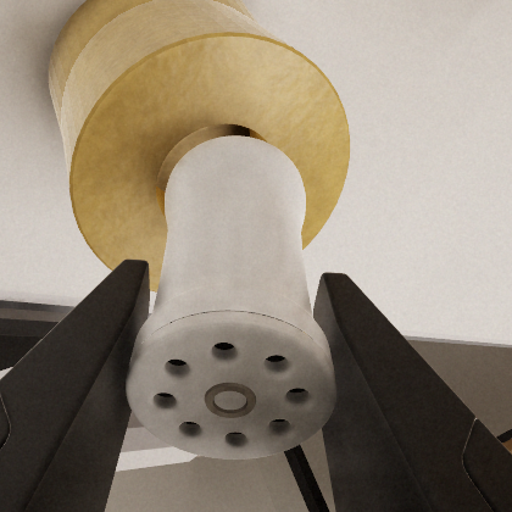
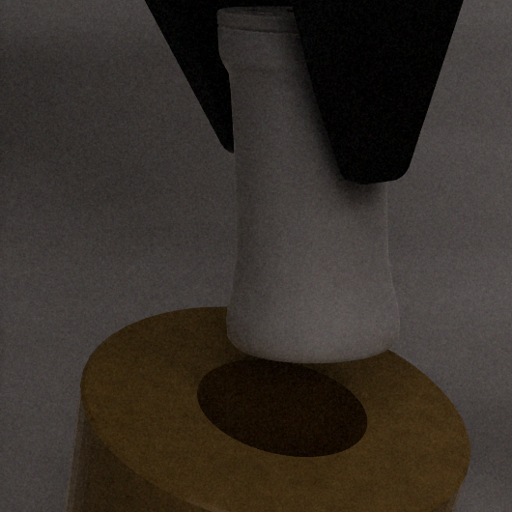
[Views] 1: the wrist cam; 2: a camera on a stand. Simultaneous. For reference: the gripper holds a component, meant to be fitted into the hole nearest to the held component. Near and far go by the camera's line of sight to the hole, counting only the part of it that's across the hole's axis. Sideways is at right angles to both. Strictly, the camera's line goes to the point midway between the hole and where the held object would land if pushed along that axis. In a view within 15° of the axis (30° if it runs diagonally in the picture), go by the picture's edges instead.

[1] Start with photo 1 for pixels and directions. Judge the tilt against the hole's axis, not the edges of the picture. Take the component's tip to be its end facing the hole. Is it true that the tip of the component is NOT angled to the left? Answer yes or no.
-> yes

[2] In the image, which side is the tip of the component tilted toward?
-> Right

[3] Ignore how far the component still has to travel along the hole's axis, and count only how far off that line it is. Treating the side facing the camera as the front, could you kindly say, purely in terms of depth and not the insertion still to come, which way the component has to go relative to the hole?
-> Toward the back

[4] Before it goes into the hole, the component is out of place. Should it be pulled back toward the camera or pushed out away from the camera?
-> Pushed out

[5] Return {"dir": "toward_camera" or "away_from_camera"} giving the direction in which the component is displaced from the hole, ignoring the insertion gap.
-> {"dir": "toward_camera"}
